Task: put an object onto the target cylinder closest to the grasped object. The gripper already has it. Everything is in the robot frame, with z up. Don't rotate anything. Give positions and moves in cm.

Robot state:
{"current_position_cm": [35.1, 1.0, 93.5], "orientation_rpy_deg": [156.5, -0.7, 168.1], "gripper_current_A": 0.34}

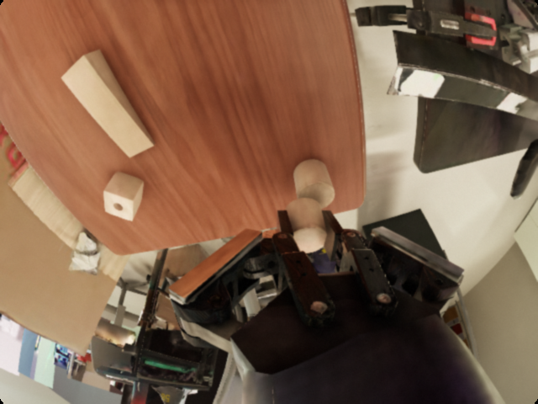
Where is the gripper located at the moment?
[35.1, 1.0, 93.5]
